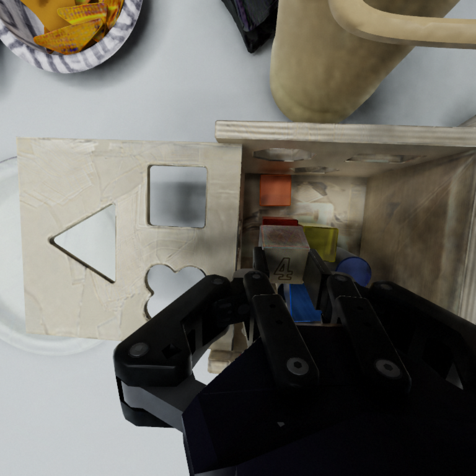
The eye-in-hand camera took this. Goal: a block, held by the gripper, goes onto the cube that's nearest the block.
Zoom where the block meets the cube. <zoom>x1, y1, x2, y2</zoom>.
<zoom>230, 200, 330, 300</zoom>
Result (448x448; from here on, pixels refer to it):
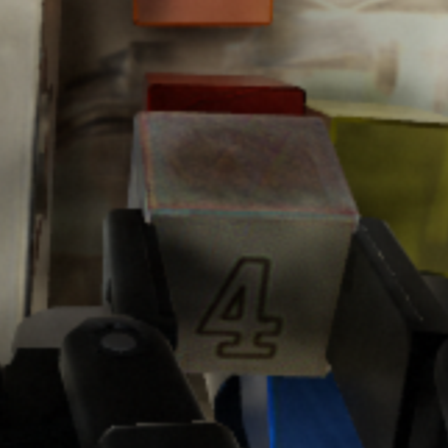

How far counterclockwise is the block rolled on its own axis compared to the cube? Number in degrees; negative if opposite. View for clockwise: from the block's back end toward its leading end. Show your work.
Across its leading end, its midline runs from (128, 188) to (309, 192)
Matched to the cube, that would run from (128, 189) to (310, 191)
So it's rolled about 1° clockwise
So: -1

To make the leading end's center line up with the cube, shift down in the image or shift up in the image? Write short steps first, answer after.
Leading end at (219, 190), cube at (223, 163)
Gap along the axis ≈ 26.6 mm
Pushed straight on, it lands at (208, 171)
Its miss has a component of 7.3 px down in the image
Scale that way ≈ 5.43 px/mm
Offset = 7.3 / 5.43 = 1.3 mm
So: Up

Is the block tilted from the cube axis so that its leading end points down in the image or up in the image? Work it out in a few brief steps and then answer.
Leading end at (219, 190)
20 mm back along its center line: (235, 265)
If it were straight, that would be at (229, 209)
The difference has a component of 59.1 px down in the image
At about 6.78 px/mm, that's 59.1 / 6.78 = 8.7 mm
Its back end leans asin(8.7 / 20) = 26° that way, so its leading end points up in the image
So: Up

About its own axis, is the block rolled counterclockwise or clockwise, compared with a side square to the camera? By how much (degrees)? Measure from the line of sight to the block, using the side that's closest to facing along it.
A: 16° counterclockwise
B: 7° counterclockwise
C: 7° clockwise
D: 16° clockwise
D

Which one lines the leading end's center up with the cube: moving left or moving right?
Right
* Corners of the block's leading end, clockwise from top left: (135, 108), (324, 114), (296, 265), (122, 260)
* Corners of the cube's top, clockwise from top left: (146, 82), (307, 87), (299, 244), (141, 238)
